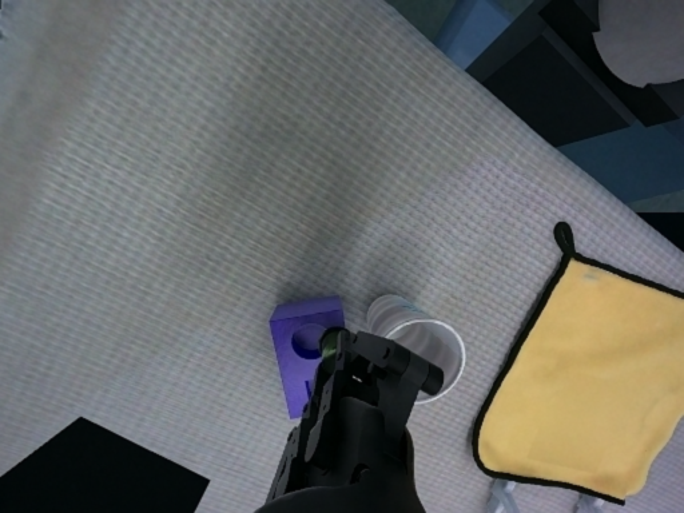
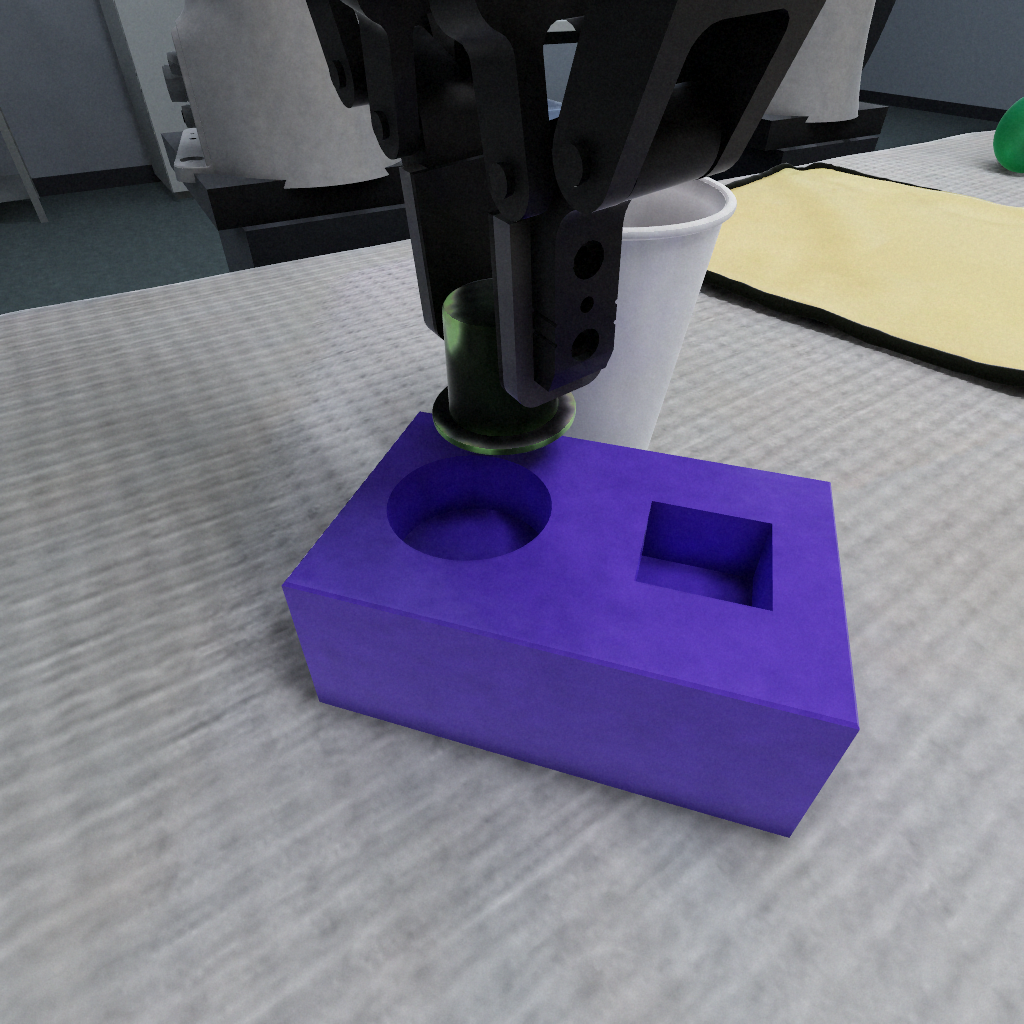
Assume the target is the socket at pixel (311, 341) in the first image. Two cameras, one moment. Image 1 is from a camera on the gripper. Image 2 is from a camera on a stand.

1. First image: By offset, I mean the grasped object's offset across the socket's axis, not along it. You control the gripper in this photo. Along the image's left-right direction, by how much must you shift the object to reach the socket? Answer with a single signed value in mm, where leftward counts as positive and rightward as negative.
+23.2 mm

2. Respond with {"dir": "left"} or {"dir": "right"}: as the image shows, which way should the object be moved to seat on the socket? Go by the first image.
{"dir": "left"}

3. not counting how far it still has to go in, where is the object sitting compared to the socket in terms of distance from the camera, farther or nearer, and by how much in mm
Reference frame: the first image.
nearer, 2.5 mm

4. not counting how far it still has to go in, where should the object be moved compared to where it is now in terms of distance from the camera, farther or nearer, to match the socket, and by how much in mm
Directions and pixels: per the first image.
farther, 2.5 mm

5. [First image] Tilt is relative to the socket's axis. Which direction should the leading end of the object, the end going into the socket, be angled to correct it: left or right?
left

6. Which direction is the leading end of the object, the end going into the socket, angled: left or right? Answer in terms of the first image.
right

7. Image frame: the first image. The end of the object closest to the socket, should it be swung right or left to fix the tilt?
It should be swung left.
